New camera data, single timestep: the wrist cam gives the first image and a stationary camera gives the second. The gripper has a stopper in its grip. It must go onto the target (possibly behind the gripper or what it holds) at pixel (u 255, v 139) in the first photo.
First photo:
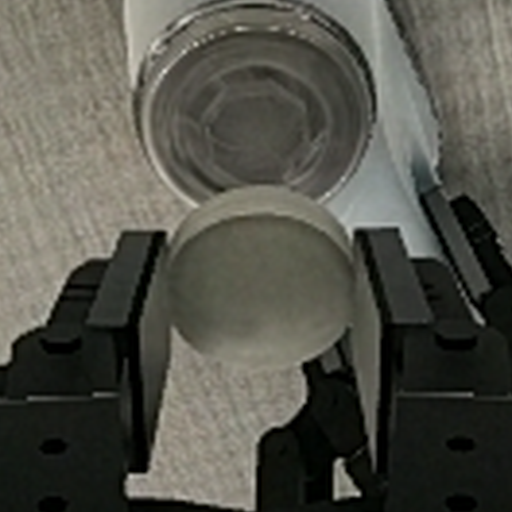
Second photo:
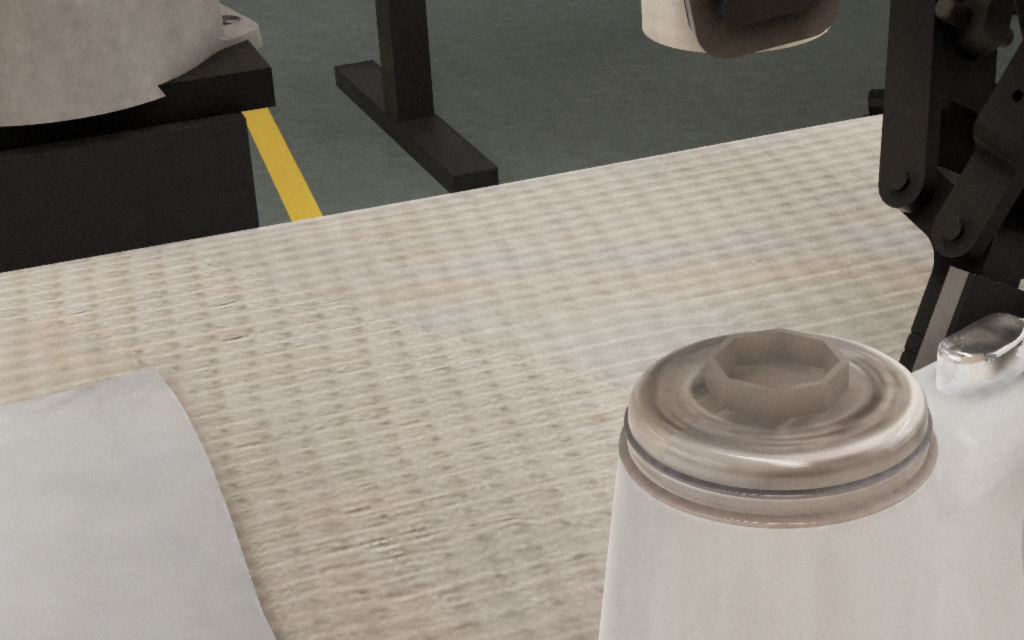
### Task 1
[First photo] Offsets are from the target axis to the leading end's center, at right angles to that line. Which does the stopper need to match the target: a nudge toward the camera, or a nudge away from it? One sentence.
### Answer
It needs a nudge away from the camera.
